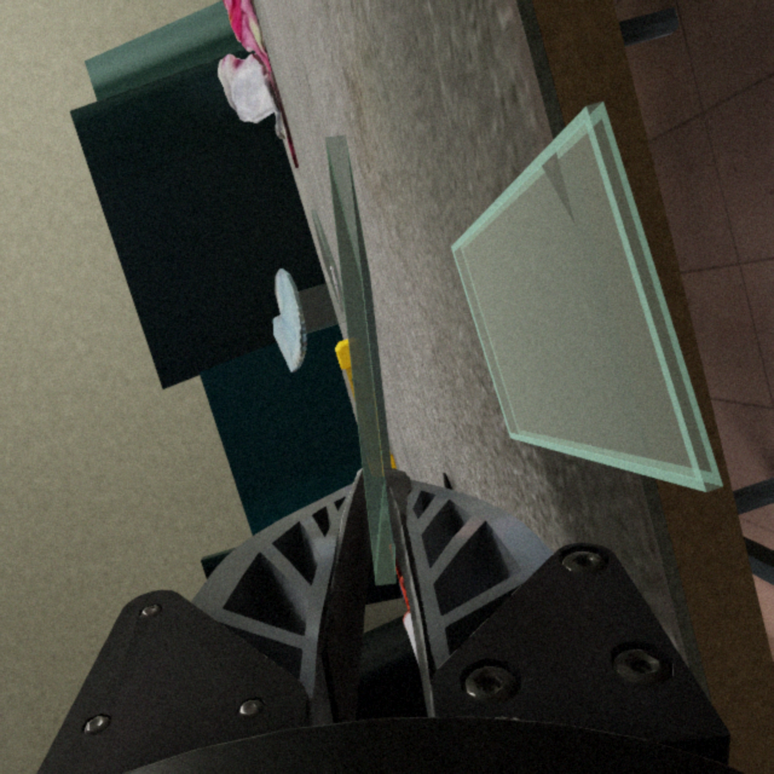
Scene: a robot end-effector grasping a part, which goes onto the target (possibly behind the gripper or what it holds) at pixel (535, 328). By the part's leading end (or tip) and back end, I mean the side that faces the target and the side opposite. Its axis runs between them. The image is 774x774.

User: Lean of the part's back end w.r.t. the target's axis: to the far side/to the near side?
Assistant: Far side
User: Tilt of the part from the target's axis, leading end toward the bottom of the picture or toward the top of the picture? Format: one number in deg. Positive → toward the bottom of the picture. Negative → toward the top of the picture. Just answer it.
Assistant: 11
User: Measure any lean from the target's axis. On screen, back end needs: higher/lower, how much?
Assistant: Lower, 11°
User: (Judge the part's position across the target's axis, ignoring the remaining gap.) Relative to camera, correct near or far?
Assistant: Far
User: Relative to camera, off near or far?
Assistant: Near
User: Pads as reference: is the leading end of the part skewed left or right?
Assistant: Right
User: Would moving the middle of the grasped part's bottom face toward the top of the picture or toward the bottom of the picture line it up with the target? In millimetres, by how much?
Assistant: 0.9 mm down
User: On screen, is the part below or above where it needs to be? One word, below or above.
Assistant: above
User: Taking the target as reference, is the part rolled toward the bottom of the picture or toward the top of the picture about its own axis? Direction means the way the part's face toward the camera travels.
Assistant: Up
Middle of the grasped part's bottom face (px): (378,373)
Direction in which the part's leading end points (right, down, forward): [0.99, -0.11, 0.00]
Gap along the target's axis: 53.7 mm
